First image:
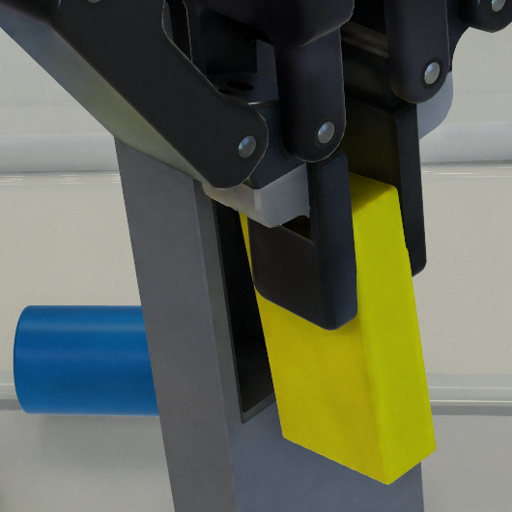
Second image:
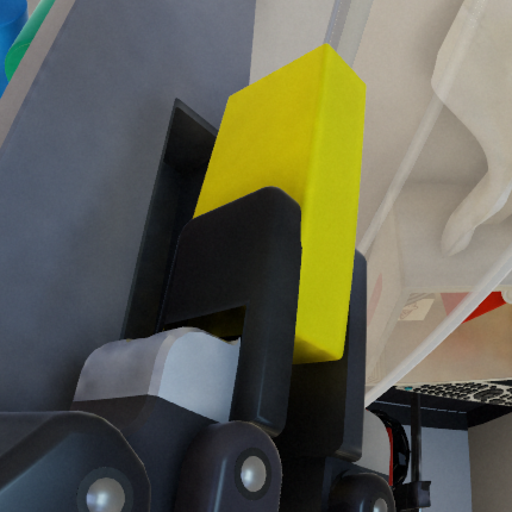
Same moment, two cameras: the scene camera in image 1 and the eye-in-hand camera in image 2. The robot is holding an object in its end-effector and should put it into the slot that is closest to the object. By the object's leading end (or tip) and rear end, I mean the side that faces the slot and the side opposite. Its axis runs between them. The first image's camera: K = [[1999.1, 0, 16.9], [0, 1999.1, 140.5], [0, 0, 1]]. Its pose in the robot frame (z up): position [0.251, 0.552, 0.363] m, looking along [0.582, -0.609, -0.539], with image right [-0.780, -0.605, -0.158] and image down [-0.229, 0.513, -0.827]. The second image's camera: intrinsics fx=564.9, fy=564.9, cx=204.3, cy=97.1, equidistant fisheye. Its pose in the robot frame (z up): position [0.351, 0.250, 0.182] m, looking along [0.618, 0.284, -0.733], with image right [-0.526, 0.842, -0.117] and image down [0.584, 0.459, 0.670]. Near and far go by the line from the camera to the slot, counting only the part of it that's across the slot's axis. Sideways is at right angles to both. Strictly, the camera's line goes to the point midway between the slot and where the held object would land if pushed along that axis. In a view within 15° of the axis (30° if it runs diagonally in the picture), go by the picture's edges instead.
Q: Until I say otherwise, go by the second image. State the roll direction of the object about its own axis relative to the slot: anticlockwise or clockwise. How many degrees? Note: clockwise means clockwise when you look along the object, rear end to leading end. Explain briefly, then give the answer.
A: Across its leading end, its midline runs from [184, 359] to [248, 113]
Matched to the slot, that would run from [188, 361] to [245, 111]
So it's rolled about 2° clockwise
Final answer: 2° clockwise

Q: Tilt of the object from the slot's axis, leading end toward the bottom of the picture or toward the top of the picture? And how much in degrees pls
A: 5° up

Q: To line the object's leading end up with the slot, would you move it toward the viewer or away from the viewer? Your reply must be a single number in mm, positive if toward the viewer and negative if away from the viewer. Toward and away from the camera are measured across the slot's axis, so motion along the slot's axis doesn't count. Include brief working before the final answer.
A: The second image: leading end at [221, 221], slot at [185, 236]
The first image: leading end at [283, 298], slot at [261, 270]
Let g be the gap along the axis, d the offset away from the second image's camera, and s the offset downward in the second image
s ≈ 0.4 mm
In the second image it looks 7.8 mm out along the axis: 0.75 g + 0.66 d = 7.8
In the first image it looks 2.7 mm across the axis (down is positive): 1.0 d + 0.1 s = 2.7
Solving: g = 8.1 mm, d = 2.7 mm
Final answer: 2.7

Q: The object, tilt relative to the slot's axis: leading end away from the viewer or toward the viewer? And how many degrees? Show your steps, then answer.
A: Leading end at [221, 221]
20 mm back along its center line: [298, 194]
If it were straight, that would be at [300, 182]
The difference has a component of 5.4 px toward the viewer
At about 2.68 px/mm, that's 5.4 / 2.68 = 2.0 mm
Its rear end leans asin(2.0 / 20) = 6° that way, so its leading end points away from the viewer
Final answer: 6° away
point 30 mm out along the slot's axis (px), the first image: [373, 331]
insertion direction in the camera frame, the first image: [-0.63, -0.34, 0.70]
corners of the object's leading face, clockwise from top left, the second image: [226, 94], [268, 131], [213, 373], [153, 343]
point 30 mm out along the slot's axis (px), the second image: [301, 179]
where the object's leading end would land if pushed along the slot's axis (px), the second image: [193, 234]
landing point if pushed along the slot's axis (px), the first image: [254, 282]
